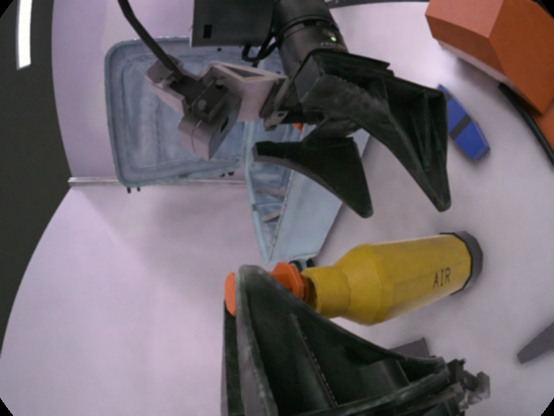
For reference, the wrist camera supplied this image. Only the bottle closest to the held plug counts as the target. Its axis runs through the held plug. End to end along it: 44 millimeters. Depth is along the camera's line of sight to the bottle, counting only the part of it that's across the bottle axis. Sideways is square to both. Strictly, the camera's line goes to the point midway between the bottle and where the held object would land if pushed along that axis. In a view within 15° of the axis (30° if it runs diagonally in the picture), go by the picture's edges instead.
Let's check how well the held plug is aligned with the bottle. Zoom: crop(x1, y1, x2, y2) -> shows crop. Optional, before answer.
crop(210, 220, 350, 360)
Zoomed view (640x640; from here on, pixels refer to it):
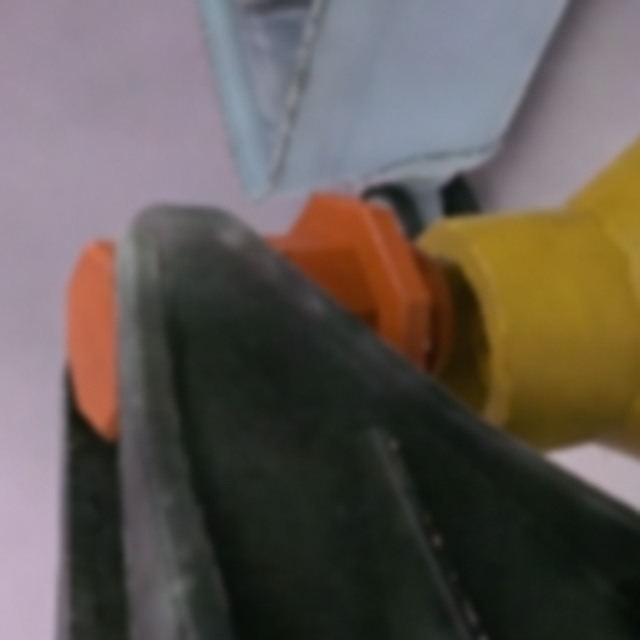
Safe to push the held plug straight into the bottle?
Not yet. Swing the held plug's tail end 13° to the far side, pivoting on its leading end. Move the held plug 5 mm toward the bottom of the picture. Then slide it straight in.
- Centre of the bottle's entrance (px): [449, 346]
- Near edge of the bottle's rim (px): [487, 342]
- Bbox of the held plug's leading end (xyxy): [369, 238, 456, 388]
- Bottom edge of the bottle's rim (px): [460, 434]
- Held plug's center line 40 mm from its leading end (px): [127, 338]
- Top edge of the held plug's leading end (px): [401, 239]
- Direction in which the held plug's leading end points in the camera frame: [0.87, 0.09, 0.48]
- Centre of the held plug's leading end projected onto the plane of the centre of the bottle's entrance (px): [444, 309]
